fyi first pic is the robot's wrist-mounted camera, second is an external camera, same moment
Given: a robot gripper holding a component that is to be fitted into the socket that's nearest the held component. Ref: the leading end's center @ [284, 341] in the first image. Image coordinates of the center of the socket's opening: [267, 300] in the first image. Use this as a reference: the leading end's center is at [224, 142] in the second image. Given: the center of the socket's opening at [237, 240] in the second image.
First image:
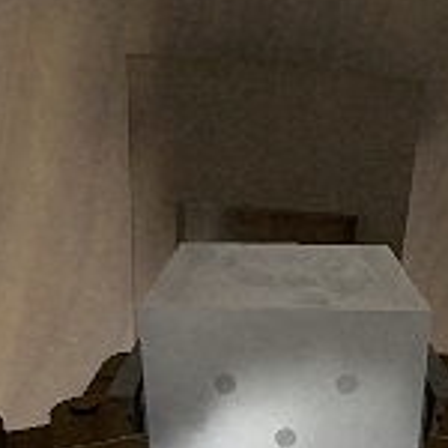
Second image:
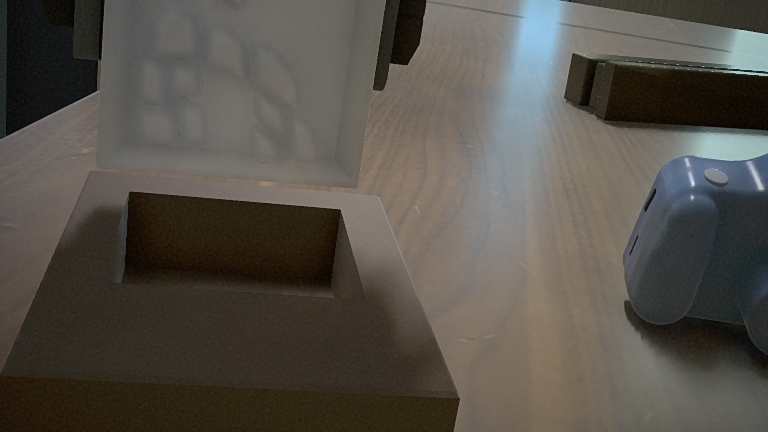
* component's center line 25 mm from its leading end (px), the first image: [285, 379]
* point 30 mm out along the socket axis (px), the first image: [267, 335]
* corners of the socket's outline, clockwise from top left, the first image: [175, 201], [368, 215], [349, 388], [175, 379]
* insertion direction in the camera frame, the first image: [-0.06, -0.37, 0.93]
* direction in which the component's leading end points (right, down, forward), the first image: [-0.05, -0.39, 0.92]
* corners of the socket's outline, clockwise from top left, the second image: [129, 191], [340, 209], [366, 300], [101, 282]
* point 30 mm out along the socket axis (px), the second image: [249, 116]
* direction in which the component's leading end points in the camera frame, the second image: [-0.15, 0.93, 0.33]
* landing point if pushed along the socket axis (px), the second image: [216, 232]
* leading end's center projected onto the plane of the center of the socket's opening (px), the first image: [283, 315]

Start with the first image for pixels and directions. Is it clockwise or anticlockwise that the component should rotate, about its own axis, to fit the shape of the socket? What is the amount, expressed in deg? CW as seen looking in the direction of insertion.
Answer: 3° clockwise

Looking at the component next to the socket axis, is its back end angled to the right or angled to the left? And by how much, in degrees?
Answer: 1° left

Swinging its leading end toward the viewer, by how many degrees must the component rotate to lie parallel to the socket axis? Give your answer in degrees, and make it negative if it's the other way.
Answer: -1

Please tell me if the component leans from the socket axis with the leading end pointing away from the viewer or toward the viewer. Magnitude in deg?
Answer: 1° toward

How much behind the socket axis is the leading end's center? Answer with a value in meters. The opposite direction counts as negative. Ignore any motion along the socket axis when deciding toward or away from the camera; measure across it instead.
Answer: +0.005

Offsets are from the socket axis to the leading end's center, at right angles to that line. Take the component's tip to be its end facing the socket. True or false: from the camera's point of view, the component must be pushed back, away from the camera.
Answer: False

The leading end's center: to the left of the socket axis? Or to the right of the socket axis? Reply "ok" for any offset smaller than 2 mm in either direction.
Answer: right

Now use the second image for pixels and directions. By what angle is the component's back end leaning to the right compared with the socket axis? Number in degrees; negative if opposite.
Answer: +1

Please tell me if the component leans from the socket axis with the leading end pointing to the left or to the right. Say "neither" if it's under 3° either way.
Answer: neither
